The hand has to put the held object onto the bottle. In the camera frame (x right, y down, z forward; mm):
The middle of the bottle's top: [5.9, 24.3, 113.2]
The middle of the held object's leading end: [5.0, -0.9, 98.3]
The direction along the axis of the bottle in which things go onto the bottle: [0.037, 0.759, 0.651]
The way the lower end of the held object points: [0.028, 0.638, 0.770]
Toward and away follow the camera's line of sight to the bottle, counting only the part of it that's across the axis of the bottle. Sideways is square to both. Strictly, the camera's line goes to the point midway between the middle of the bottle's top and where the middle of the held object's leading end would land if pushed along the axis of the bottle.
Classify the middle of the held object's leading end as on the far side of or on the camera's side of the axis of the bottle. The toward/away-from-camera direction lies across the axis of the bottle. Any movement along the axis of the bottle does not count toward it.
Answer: far side
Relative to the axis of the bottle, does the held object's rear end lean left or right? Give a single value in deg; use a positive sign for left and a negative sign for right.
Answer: -1
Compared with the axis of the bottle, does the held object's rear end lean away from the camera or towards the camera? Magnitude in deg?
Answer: 10° towards
